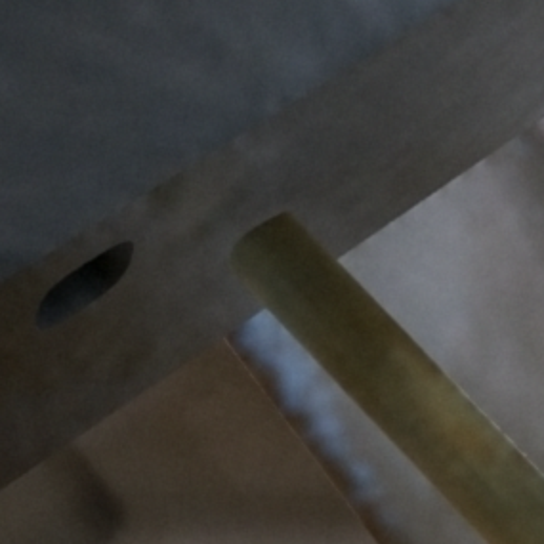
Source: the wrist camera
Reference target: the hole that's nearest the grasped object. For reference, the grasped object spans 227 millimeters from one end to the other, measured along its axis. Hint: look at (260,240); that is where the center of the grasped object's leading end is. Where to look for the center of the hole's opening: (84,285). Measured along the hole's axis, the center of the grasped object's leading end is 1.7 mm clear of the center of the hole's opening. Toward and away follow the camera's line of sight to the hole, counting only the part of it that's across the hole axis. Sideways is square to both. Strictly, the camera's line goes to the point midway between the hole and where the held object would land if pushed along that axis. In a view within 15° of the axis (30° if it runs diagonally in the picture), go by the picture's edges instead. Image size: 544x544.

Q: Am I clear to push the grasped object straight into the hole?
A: No. Tilt the grasped object's back end 5° away from the viewer, pivoting on its leading end. Shift the grasped object 8 mm to the left and 8 mm toward the viewer. Then guide it straight in.
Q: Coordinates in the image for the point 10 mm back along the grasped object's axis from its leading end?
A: (394,382)
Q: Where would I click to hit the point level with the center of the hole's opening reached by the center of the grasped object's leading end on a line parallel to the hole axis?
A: (236,216)
